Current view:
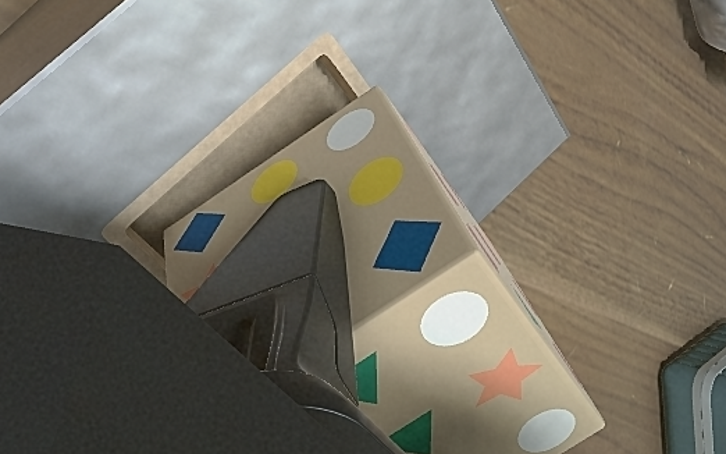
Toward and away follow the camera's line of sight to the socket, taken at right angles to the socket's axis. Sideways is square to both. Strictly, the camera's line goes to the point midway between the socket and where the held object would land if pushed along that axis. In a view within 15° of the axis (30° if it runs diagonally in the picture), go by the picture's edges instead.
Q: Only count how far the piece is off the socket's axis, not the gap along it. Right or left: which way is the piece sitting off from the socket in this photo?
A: right

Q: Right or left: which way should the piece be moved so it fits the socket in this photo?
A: left

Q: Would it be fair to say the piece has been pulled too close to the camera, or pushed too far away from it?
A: pushed

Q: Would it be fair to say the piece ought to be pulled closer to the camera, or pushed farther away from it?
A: pulled

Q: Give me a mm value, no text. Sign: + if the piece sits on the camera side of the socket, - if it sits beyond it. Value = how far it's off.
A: -4.6

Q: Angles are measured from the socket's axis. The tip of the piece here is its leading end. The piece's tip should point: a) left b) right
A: a

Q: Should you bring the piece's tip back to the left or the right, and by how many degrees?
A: The left, 15°
